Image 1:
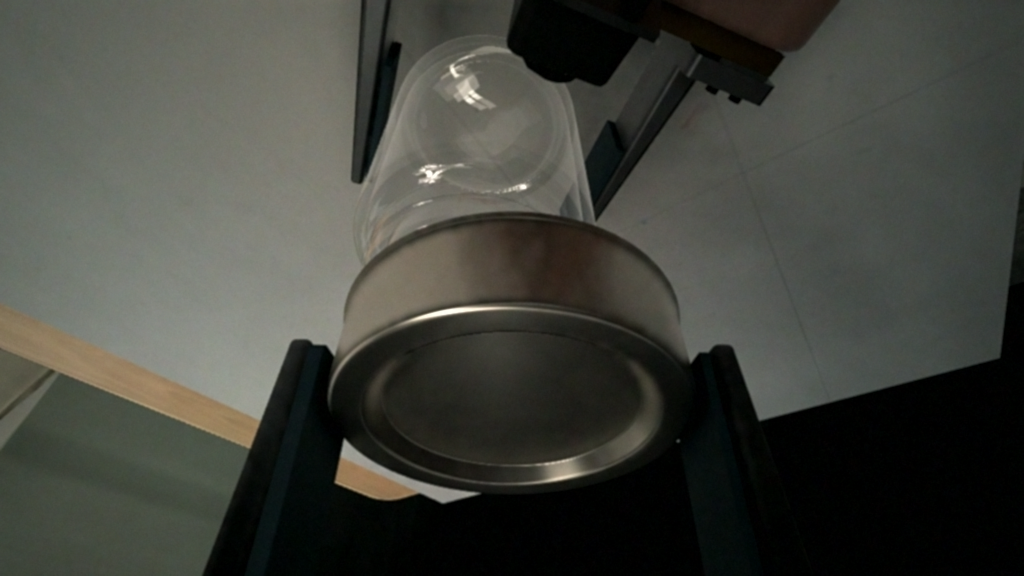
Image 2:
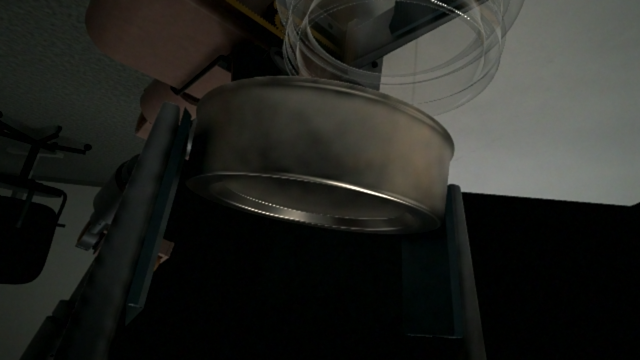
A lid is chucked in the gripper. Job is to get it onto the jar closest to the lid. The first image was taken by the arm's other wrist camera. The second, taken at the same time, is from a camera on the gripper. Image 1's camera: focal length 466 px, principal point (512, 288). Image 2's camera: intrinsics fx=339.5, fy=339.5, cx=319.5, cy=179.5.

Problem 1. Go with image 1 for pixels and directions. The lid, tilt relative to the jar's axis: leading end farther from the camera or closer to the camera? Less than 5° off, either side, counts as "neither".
neither
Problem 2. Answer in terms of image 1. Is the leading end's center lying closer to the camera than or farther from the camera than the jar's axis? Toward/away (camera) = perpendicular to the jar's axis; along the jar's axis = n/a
closer
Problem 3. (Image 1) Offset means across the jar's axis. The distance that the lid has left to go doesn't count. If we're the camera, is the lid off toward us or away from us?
toward us
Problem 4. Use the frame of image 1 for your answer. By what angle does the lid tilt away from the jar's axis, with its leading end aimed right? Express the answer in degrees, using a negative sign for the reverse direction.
0
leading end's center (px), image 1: (511, 342)
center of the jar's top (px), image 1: (471, 306)
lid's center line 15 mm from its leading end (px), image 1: (511, 400)
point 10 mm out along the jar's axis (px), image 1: (469, 335)
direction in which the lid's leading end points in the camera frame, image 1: [0.00, -0.71, 0.70]
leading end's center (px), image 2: (323, 144)
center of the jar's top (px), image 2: (384, 75)
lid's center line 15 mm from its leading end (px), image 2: (315, 192)
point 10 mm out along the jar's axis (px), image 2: (380, 105)
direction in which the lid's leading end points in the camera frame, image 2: [0.16, -0.95, 0.25]
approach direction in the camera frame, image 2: [0.15, -0.95, 0.27]
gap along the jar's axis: 21.5 mm
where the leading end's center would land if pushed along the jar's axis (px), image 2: (333, 81)
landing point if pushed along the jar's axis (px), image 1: (511, 275)
